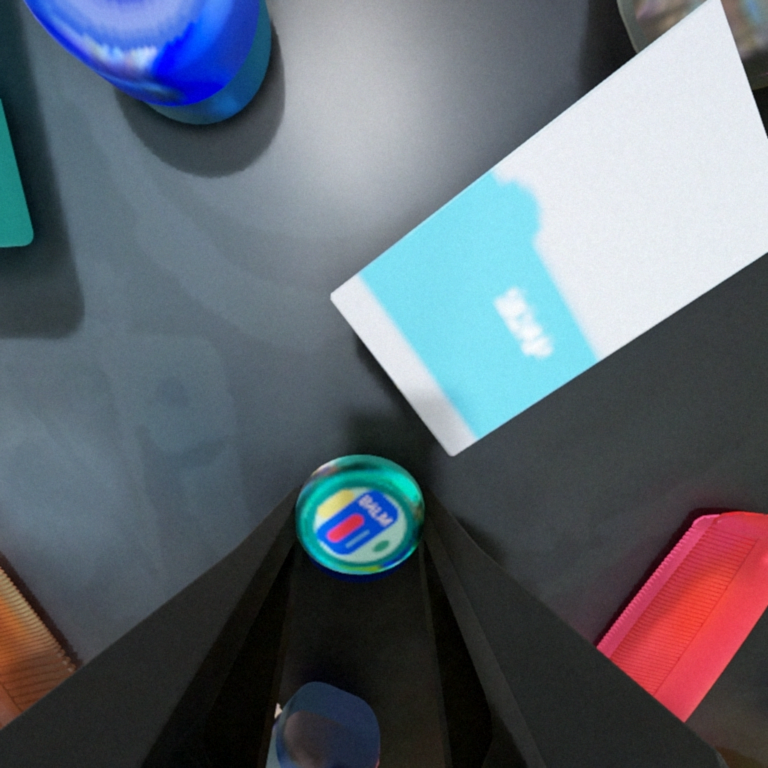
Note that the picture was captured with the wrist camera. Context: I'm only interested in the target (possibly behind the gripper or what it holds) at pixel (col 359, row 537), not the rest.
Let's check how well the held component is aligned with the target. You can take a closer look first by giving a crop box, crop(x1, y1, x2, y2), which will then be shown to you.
crop(200, 320, 500, 620)
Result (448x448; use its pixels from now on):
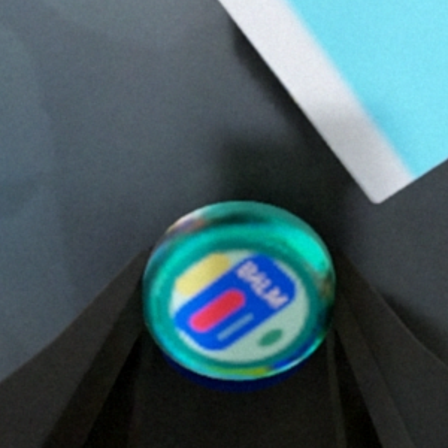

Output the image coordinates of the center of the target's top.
[237, 325]

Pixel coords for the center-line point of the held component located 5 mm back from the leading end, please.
[239, 302]

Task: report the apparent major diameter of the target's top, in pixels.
168 px

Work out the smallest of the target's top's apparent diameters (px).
140 px

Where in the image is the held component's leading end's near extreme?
[244, 201]

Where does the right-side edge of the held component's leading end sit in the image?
[333, 286]

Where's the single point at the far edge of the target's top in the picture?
[234, 392]

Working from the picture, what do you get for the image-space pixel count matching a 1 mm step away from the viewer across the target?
4.0

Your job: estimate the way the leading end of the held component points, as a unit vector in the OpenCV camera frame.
[-0.04, -0.33, 0.94]

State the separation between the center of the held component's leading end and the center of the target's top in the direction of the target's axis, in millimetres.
3.6 mm

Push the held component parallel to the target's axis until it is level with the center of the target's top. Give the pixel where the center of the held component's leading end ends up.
[241, 272]

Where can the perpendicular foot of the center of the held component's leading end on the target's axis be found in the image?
[237, 337]

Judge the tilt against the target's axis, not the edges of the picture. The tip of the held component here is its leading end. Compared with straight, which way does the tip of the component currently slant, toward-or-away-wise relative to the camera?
Toward the camera

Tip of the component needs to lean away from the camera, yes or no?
Yes

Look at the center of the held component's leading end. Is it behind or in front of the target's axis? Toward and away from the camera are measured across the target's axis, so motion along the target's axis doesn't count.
In front

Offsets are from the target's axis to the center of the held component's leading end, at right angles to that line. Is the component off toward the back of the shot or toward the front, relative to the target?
Toward the front

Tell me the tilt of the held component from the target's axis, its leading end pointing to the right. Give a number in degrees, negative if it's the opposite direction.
-0.8
